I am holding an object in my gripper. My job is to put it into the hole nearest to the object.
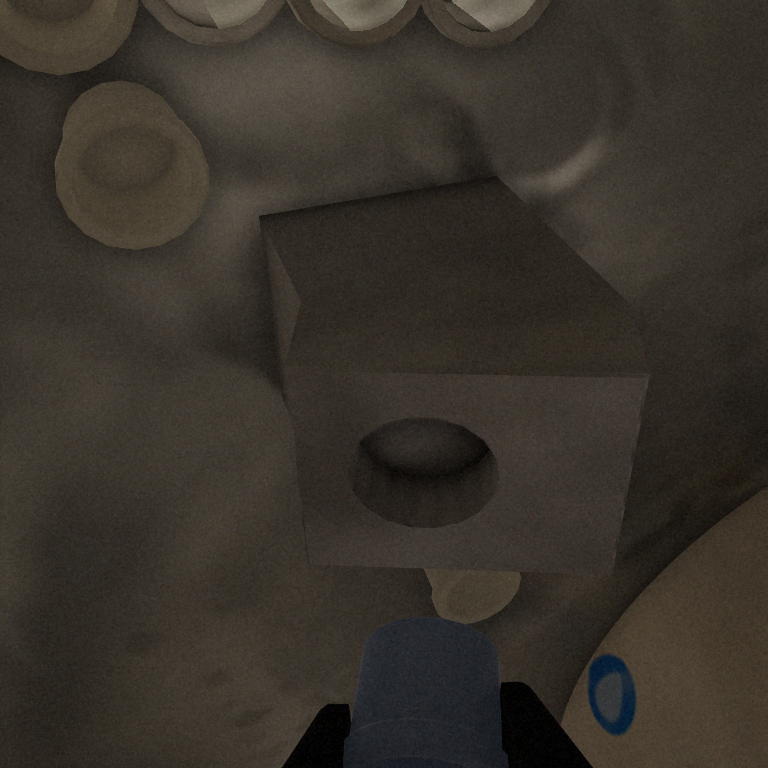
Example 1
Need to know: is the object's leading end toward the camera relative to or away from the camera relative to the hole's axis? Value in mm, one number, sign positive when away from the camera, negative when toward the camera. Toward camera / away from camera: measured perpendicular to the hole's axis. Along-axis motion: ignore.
9

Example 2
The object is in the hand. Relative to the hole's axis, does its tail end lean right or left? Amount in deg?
left, 1°

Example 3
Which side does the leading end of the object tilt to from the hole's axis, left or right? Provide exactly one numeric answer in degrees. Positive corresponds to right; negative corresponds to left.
1

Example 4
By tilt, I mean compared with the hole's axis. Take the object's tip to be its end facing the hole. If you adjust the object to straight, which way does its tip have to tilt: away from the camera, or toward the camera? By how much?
Away from the camera, 5 degrees

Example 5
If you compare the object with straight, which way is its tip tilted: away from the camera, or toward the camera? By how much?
Toward the camera, 5 degrees

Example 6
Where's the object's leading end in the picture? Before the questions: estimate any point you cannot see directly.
(430, 652)

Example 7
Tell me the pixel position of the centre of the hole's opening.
(423, 475)

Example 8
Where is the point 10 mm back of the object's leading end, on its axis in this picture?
(425, 730)

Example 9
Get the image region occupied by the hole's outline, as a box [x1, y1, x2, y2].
[347, 417, 499, 527]

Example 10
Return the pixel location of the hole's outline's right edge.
(499, 479)

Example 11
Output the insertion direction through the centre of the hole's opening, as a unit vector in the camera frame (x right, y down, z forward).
[0.07, -0.61, 0.79]

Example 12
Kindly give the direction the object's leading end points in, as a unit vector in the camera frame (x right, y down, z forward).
[0.09, -0.68, 0.73]

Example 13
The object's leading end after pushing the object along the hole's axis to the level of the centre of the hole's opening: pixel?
(435, 523)

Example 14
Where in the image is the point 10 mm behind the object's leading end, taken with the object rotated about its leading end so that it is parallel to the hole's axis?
(428, 726)

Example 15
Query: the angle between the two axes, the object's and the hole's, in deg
5°
